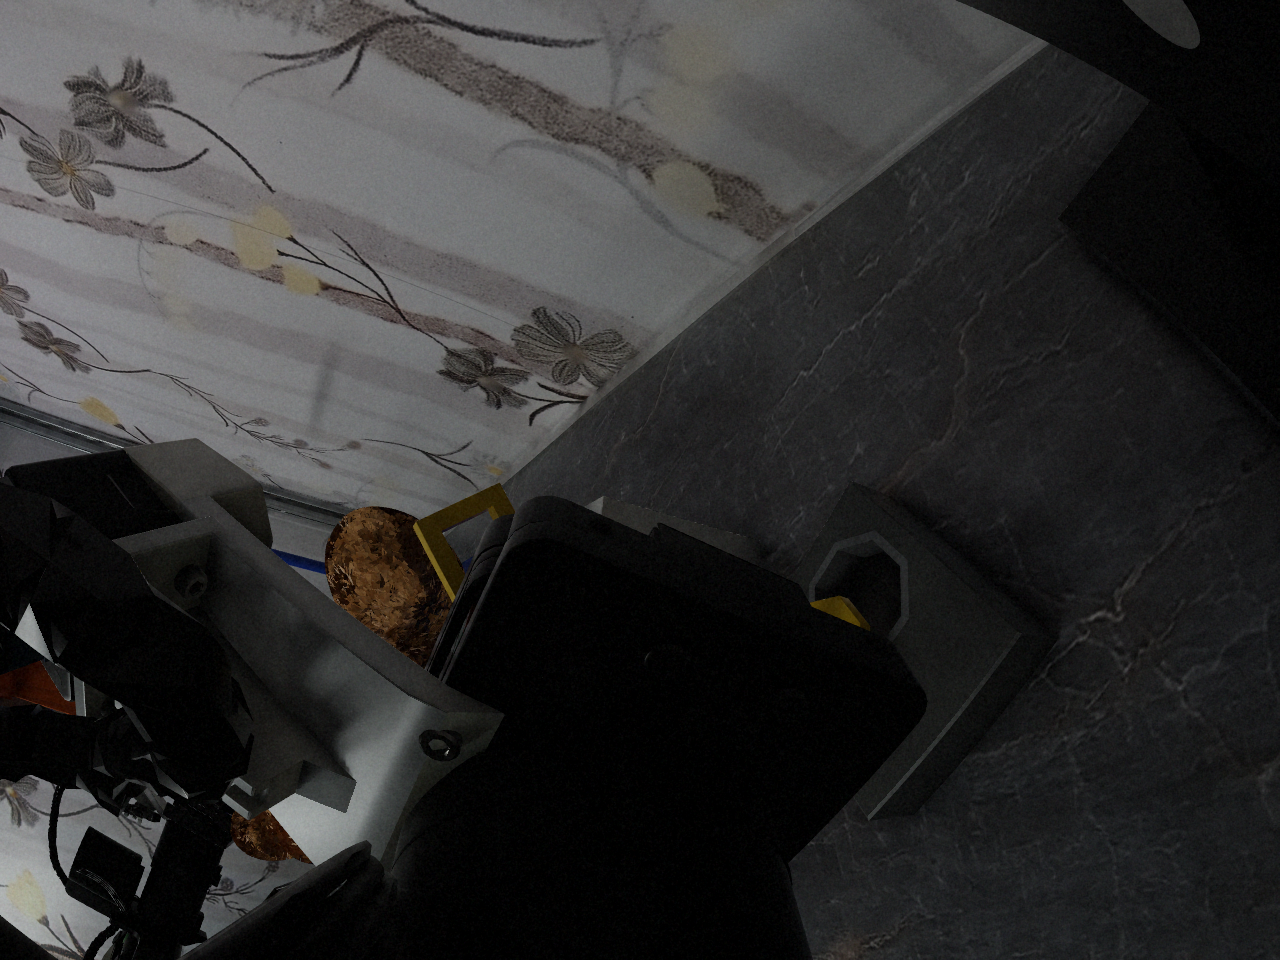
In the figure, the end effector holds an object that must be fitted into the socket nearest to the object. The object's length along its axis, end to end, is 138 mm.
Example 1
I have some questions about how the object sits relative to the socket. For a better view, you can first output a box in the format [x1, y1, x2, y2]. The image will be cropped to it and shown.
[640, 470, 1030, 860]
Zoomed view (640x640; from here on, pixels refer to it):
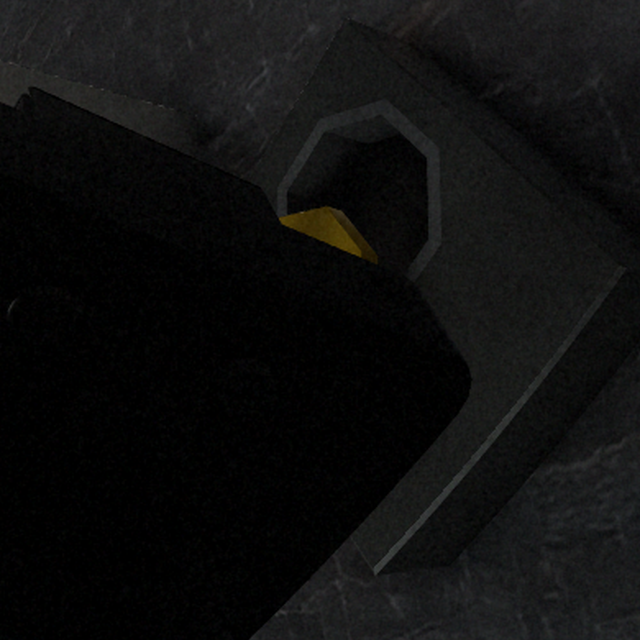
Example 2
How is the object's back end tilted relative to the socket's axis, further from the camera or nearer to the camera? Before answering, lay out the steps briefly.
Leading end at (308, 306)
10 mm back along its center line: (272, 296)
If it were straight, that would be at (273, 301)
The difference has a component of 2.6 px further from the camera
At about 3.47 px/mm, that's 2.6 / 3.47 = 0.7 mm
Its back end leans asin(0.7 / 10) = 4° that way, so its leading end points nearer to the camera
Answer: Further
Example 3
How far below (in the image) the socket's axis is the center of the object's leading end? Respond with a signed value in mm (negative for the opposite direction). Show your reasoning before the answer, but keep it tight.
Leading end at (308, 306), socket at (353, 214)
Gap along the axis ≈ 5.9 mm
Pushed straight in, it lands at (327, 309)
Its miss has a component of 98.2 px toward the bottom of the picture
Scale that way ≈ 4.83 px/mm
Offset = 98.2 / 4.83 = 20.3 mm
Answer: 20.3
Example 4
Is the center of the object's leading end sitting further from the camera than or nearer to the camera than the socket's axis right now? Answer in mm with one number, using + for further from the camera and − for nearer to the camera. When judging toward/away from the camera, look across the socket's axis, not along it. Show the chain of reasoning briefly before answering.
Leading end at (308, 306), socket at (353, 214)
Gap along the axis ≈ 5.9 mm
Pushed straight in, it lands at (327, 309)
Its miss has a component of 6.4 px further from the camera
Scale that way ≈ 3.48 px/mm
Offset = 6.4 / 3.48 = 1.8 mm
Answer: 1.8
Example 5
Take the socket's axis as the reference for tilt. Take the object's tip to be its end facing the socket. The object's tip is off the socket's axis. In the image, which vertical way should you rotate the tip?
Up
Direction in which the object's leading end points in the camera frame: [0.86, 0.35, 0.36]
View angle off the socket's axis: 43°
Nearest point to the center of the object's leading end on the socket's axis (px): (334, 209)
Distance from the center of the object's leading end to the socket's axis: 20.4 mm
